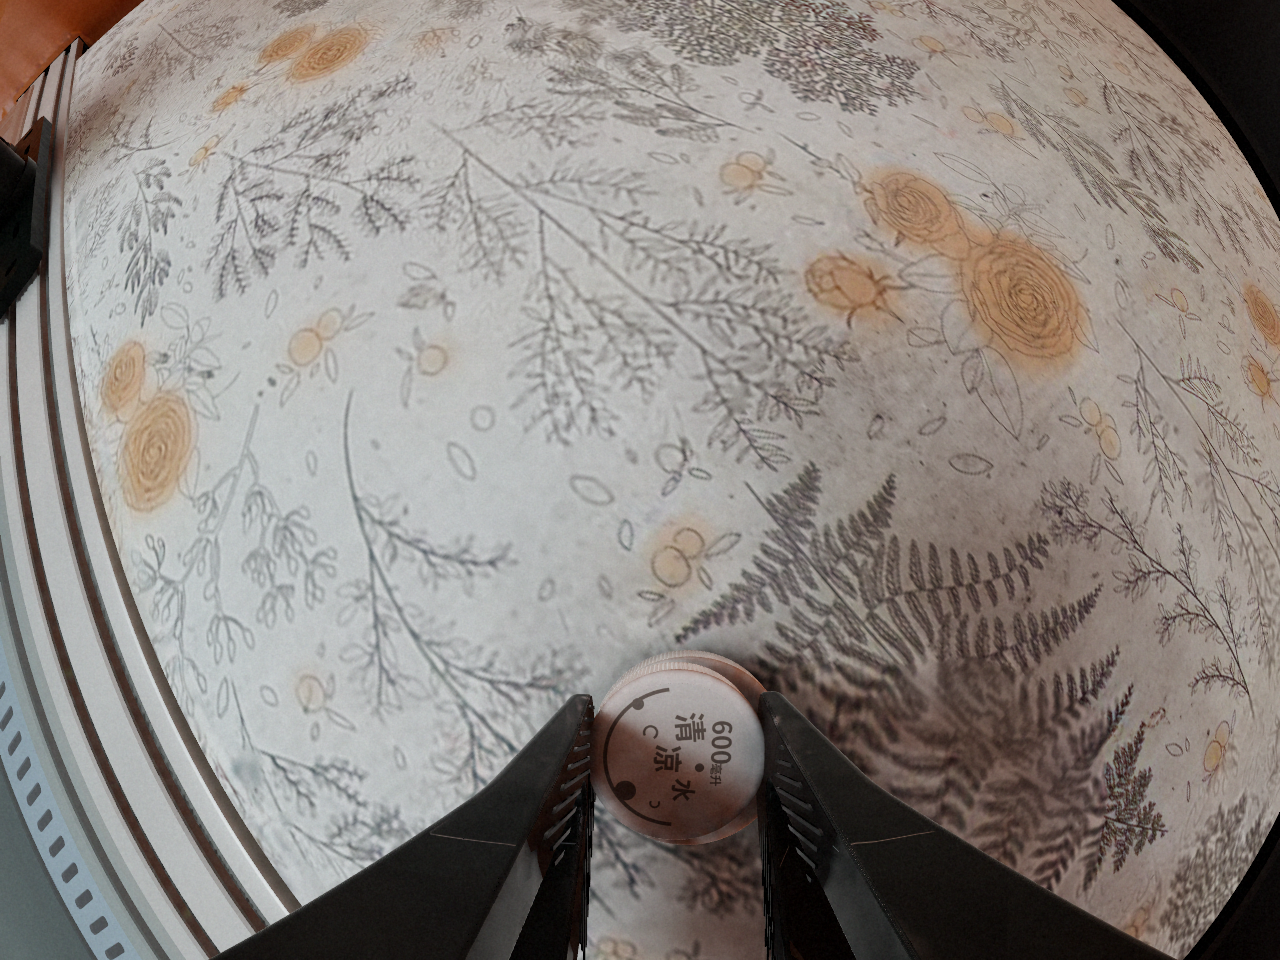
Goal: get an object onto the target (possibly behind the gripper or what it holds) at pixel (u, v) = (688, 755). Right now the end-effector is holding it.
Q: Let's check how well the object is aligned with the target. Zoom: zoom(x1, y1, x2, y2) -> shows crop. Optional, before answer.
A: zoom(420, 550, 830, 960)
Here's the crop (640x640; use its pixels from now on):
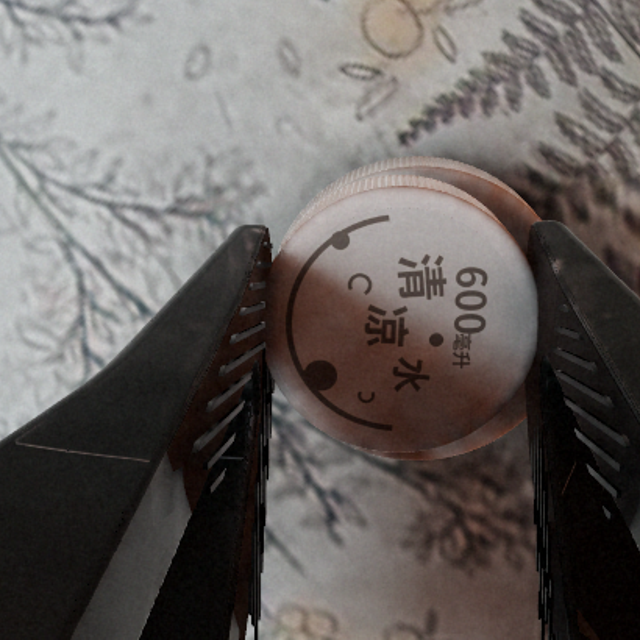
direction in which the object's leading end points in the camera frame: [0.04, 0.26, 0.96]
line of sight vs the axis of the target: 13 deg
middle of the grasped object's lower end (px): [398, 298]
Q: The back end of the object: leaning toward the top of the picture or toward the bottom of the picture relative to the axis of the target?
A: up
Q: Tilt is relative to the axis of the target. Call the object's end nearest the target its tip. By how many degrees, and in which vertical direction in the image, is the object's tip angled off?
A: 2° down
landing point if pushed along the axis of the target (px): [397, 289]
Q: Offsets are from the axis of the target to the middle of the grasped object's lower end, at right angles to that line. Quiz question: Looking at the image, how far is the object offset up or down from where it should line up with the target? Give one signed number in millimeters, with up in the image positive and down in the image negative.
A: +4.1 mm
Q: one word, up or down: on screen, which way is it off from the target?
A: up
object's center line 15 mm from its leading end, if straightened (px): [399, 328]
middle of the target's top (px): [419, 321]
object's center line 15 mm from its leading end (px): [400, 324]
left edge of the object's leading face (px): [270, 297]
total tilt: 2 deg
